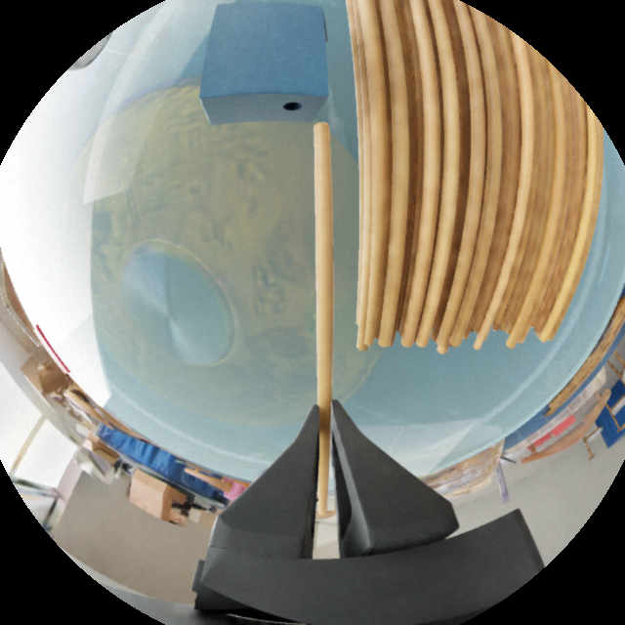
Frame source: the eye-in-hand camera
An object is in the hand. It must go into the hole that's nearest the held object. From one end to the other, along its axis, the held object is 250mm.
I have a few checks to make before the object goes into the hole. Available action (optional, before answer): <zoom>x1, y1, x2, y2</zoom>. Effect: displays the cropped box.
<zoom>270, 90, 390, 210</zoom>
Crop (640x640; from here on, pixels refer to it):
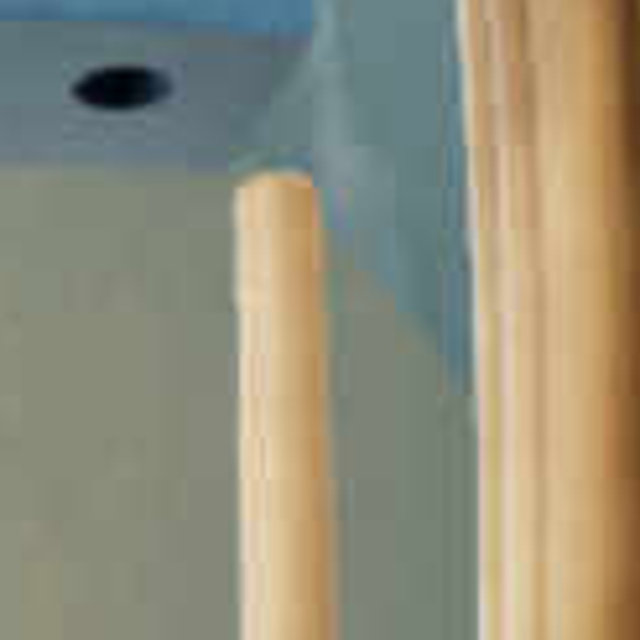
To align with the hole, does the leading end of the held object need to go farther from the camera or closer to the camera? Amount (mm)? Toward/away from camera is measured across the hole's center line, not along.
0.6 mm farther
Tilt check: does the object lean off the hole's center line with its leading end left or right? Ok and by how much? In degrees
0.1° right
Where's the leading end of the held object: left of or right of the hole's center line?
Right
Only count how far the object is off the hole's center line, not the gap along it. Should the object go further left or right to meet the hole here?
left
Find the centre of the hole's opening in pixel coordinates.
[123, 88]
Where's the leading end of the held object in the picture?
[277, 182]
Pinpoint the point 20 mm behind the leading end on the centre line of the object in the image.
[285, 459]
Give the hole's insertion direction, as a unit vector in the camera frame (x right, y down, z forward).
[-0.02, -0.94, -0.35]
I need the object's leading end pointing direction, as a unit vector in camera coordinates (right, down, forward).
[-0.02, -0.93, -0.36]
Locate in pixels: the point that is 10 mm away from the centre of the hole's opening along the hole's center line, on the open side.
[124, 212]
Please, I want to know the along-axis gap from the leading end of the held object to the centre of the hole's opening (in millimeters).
8.3
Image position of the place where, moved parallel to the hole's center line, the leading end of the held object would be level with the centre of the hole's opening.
[273, 81]
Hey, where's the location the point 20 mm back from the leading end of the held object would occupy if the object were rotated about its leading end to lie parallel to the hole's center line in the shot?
[286, 459]
